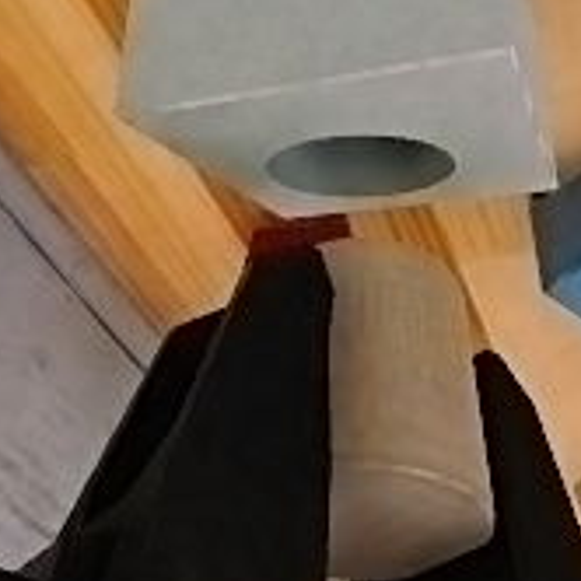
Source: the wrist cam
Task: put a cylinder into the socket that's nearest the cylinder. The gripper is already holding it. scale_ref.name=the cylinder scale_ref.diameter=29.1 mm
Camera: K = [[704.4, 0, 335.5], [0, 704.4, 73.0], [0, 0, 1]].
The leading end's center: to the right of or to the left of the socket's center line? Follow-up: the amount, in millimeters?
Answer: Left, 0.1 mm
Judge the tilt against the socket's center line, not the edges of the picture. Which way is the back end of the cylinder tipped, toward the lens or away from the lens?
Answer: Toward the lens
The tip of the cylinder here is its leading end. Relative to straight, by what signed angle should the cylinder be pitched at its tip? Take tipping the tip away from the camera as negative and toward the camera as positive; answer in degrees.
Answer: +28°
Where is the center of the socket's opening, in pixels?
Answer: (360,170)
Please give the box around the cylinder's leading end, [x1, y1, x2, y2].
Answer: [262, 234, 462, 360]
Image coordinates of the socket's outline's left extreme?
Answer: (266,171)
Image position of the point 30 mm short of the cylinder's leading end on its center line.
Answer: (363,530)
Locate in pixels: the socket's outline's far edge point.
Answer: (361,197)
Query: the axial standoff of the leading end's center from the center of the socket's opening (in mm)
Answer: 20.2 mm
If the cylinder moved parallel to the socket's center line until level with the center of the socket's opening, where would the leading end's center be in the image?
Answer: (359,170)
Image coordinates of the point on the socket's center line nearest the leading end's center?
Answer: (363,302)
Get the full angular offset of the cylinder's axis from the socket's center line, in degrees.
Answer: 28 degrees
